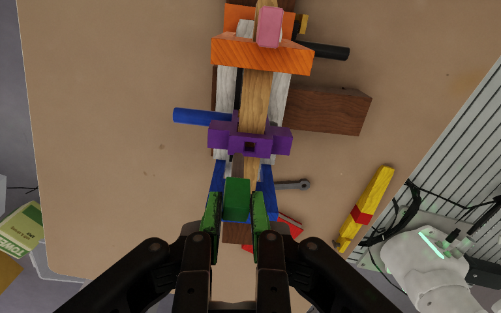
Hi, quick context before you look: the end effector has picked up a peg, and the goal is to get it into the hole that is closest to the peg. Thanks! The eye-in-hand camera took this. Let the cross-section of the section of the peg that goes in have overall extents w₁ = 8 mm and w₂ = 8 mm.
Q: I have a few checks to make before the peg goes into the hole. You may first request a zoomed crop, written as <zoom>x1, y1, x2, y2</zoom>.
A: <zoom>200, 100, 300, 200</zoom>
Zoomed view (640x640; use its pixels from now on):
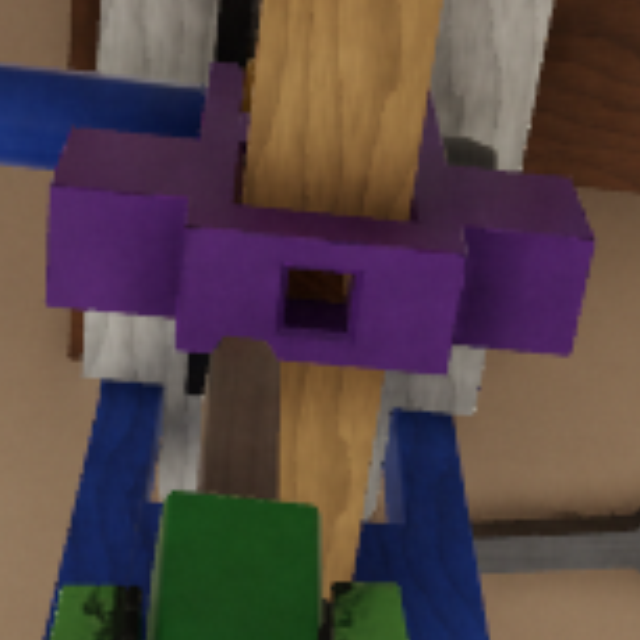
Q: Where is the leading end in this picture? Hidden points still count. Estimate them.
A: (242, 352)
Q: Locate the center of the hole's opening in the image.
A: (318, 303)
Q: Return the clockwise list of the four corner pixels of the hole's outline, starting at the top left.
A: (286, 267), (359, 274), (350, 338), (278, 331)
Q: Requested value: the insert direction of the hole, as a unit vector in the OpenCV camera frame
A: [-0.01, -0.48, 0.88]
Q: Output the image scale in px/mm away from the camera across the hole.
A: 6.9
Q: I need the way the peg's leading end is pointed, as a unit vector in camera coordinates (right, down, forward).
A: [-0.01, -0.70, 0.72]
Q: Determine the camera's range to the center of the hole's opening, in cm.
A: 20.1 cm
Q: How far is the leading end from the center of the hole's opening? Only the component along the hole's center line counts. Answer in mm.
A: 18.8 mm
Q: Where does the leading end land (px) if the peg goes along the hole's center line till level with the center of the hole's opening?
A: (247, 281)
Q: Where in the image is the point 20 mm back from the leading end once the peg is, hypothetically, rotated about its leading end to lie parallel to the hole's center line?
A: (235, 442)
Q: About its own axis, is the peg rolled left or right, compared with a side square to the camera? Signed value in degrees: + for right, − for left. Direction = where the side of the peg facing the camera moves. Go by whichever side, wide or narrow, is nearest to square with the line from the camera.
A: 6
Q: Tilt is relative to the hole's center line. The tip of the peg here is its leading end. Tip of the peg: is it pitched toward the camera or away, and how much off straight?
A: Toward, 15°
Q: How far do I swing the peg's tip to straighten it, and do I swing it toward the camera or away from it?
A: 15°, away from the camera
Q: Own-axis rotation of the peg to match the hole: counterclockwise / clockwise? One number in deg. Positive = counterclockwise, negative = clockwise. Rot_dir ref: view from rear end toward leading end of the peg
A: 3
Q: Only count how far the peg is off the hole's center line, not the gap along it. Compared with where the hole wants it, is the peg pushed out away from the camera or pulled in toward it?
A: Pulled in
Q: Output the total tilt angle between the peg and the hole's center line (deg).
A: 15
